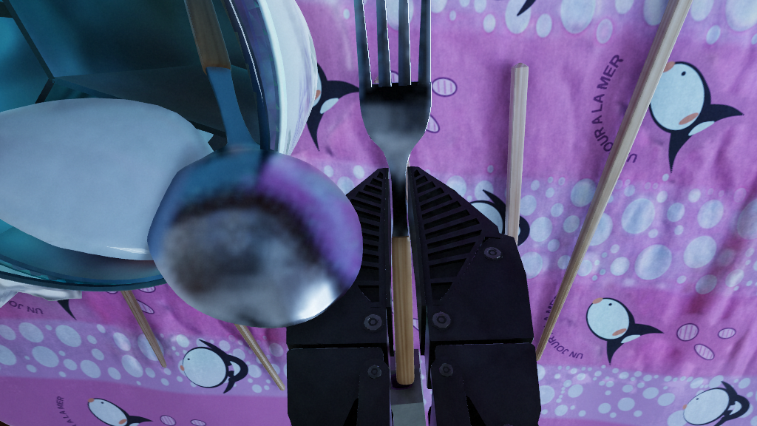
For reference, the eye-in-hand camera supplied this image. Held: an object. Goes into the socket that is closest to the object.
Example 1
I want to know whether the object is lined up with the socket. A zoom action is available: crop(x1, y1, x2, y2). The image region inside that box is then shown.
crop(350, 320, 450, 420)
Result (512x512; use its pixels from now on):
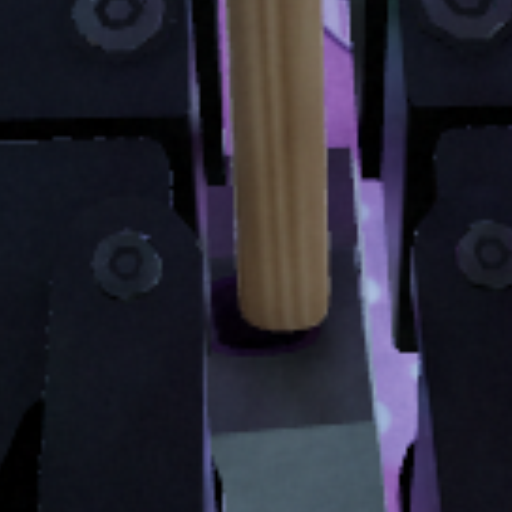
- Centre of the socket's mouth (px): (259, 313)
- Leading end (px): (284, 312)
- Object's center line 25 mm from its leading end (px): (279, 174)
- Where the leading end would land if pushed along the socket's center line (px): (284, 314)

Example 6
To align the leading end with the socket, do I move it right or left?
Left

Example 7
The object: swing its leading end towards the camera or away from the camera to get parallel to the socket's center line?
Away
